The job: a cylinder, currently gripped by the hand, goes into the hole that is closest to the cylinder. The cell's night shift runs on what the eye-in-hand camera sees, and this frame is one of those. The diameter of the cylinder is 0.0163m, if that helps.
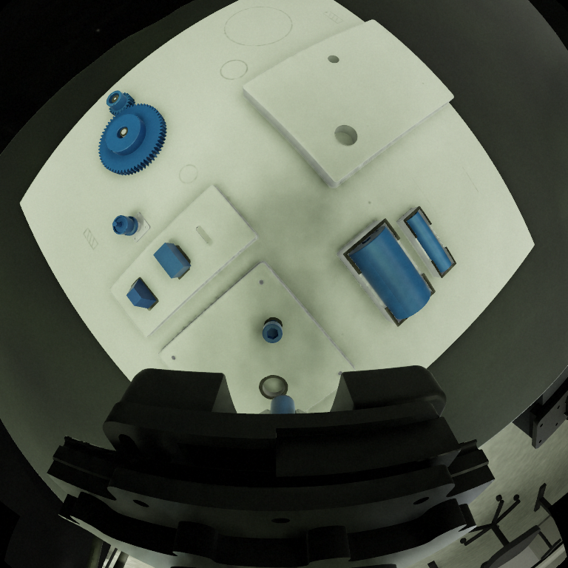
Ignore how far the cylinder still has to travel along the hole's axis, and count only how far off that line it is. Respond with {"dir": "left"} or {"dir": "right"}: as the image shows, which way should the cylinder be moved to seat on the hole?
{"dir": "left"}
